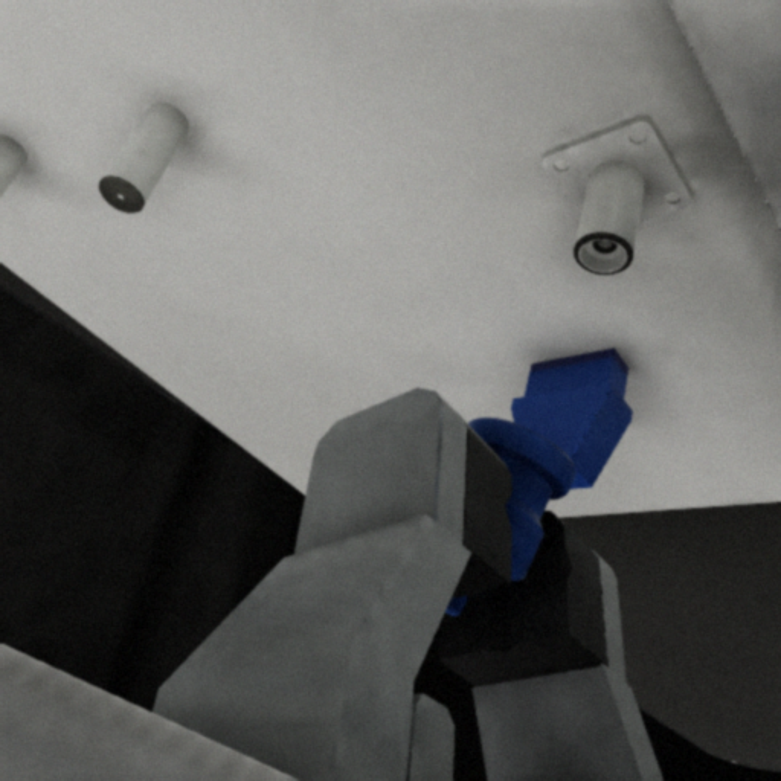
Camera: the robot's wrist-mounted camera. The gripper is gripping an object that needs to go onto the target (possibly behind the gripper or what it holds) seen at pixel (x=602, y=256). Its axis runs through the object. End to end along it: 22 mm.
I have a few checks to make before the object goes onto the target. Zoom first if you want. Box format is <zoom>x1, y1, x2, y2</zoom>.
<zoom>401, 160, 781, 540</zoom>
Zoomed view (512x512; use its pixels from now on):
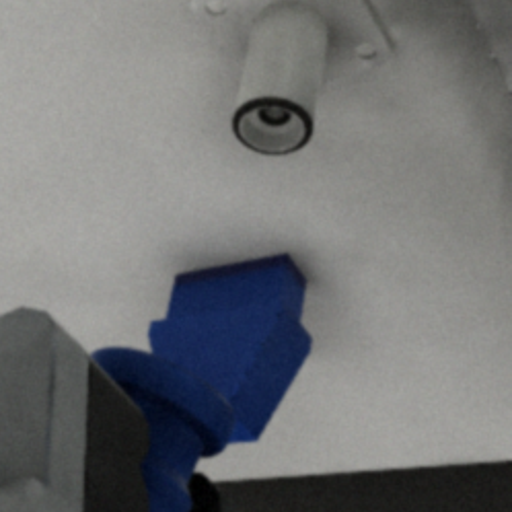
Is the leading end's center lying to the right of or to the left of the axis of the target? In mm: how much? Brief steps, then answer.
Leading end at [162, 387], target at [271, 129]
Gap along the axis ≈ 32.6 mm
Pushed straight on, it lands at [218, 133]
Its miss has a component of 50.9 px to the left
Scale that way ≈ 9.52 px/mm
Offset = 50.9 / 9.52 = 5.3 mm
=> 5.3 mm left
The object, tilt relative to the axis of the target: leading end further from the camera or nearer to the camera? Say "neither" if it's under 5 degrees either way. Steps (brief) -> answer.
If it were straight, the object would be seen about 60° from end-on
It's seen about 70° from end-on
Its back end leans 70 - 60 = 10° further from the camera, so its leading end points nearer to the camera
=> Nearer
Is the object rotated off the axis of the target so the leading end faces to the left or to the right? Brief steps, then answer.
Leading end at [162, 387]
10 mm back along its center line: [118, 481]
If it were straight, that would be at [141, 482]
The difference has a component of 23.6 px to the left
At about 11.3 px/mm, that's 23.6 / 11.3 = 2.1 mm
Its back end leans asin(2.1 / 10) = 12° that way, so its leading end points to the right
=> Right
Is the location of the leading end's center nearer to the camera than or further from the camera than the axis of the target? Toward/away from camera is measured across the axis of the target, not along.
Further
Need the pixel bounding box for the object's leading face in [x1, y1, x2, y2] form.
[90, 343, 237, 429]
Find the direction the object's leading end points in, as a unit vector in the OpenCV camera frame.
[0.45, -0.83, 0.34]
